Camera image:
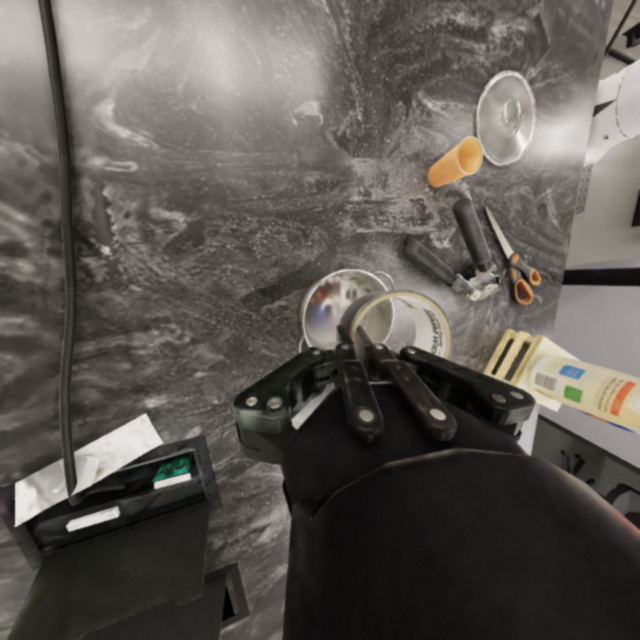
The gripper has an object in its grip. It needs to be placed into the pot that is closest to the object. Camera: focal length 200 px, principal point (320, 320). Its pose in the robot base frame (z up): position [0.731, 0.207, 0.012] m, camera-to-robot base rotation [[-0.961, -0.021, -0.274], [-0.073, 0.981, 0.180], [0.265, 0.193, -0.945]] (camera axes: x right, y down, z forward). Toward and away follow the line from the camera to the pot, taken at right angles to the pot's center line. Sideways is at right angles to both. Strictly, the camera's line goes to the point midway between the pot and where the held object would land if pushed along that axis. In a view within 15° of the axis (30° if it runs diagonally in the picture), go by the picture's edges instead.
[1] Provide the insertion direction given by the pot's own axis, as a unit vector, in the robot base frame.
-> [0.00, 0.00, -1.00]
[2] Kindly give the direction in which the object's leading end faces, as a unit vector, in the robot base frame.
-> [-0.23, 0.07, -0.97]
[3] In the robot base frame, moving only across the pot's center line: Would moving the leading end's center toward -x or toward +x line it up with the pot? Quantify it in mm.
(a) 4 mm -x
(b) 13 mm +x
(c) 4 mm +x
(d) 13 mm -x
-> b
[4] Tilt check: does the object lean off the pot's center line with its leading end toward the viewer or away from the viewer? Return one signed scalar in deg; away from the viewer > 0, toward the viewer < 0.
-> 14
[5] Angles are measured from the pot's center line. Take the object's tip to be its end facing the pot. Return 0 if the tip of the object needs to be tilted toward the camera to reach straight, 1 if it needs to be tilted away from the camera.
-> 0
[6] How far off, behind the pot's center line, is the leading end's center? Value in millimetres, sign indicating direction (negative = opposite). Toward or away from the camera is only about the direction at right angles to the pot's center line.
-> 14
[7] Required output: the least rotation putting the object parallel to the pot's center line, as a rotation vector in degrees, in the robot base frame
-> [-4, -13, 0]
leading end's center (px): (379, 333)
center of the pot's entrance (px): (351, 319)
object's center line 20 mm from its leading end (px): (386, 337)
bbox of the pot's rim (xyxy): [304, 271, 392, 364]
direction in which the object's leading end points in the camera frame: [-0.04, -0.11, 0.99]
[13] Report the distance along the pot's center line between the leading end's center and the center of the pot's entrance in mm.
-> Hard to tell from this far: roughly 28 to 54 mm. A closer look would help.
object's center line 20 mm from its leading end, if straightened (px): (391, 339)
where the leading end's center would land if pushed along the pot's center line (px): (359, 324)
